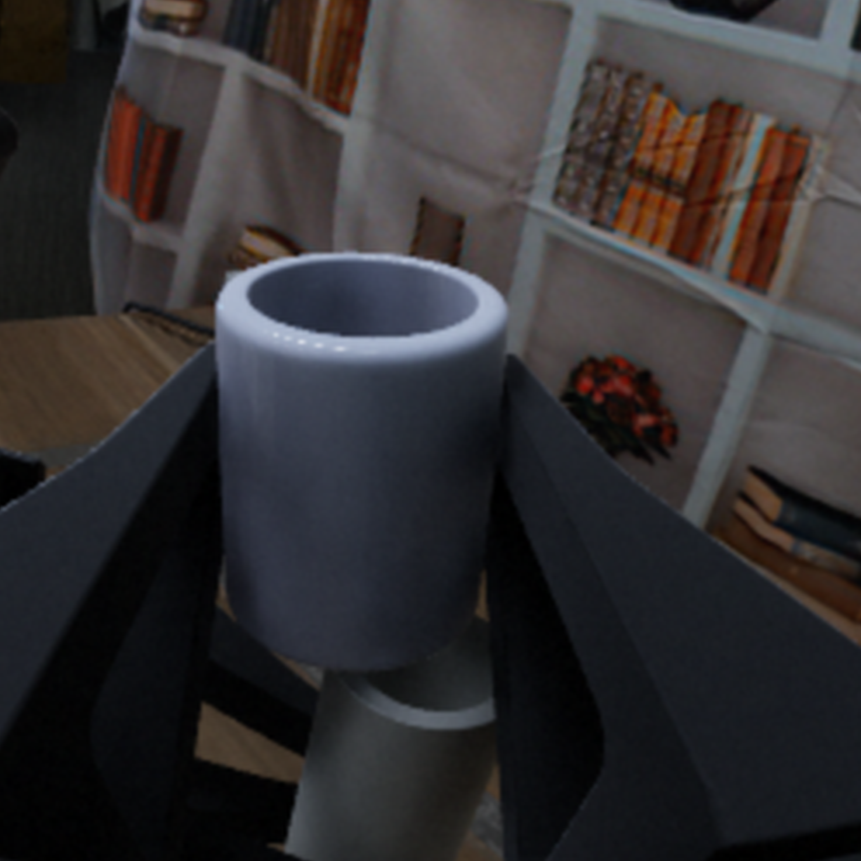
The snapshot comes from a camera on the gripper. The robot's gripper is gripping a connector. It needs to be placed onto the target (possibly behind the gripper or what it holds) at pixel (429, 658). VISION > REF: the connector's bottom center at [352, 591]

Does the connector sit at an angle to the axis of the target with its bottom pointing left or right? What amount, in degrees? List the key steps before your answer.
Bottom at [352, 591]
30 mm back along its center line: [359, 390]
If it were straight, that would be at [394, 392]
The difference has a component of 33.9 px left
At about 8.46 px/mm, that's 33.9 / 8.46 = 4.0 mm
Its top leans asin(4.0 / 30) = 8° that way, so its bottom points right
Answer: 8 degrees right
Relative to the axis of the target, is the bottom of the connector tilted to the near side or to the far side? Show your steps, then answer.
If it were straight, the connector would be seen about 53° from end-on
It's seen about 52° from end-on
Its top leans 53 - 52 = 1° to the near side, so its bottom points to the far side
Answer: far side
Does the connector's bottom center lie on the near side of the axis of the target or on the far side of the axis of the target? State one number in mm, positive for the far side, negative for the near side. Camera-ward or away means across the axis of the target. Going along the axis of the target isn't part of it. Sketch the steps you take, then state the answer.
Bottom at [352, 591], target at [429, 658]
Gap along the axis ≈ 4.0 mm
Pushed straight on, it lands at [347, 613]
Its miss has a component of 24.8 px to the far side
Scale that way ≈ 4.68 px/mm
Offset = 24.8 / 4.68 = 5.3 mm
Answer: +5.3
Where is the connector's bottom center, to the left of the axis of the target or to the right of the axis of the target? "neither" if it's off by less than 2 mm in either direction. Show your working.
Bottom at [352, 591], target at [429, 658]
Gap along the axis ≈ 4.0 mm
Pushed straight on, it lands at [347, 613]
Its miss has a component of 90.5 px left
Scale that way ≈ 7.61 px/mm
Offset = 90.5 / 7.61 = 11.9 mm
Answer: left
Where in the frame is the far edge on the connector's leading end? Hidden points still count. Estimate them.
[373, 524]
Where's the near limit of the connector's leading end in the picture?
[326, 673]
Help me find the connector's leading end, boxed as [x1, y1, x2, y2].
[226, 522, 478, 675]
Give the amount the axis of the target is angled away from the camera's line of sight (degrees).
50
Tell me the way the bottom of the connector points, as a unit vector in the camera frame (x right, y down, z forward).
[-0.04, 0.97, 0.25]
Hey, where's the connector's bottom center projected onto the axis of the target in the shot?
[436, 635]
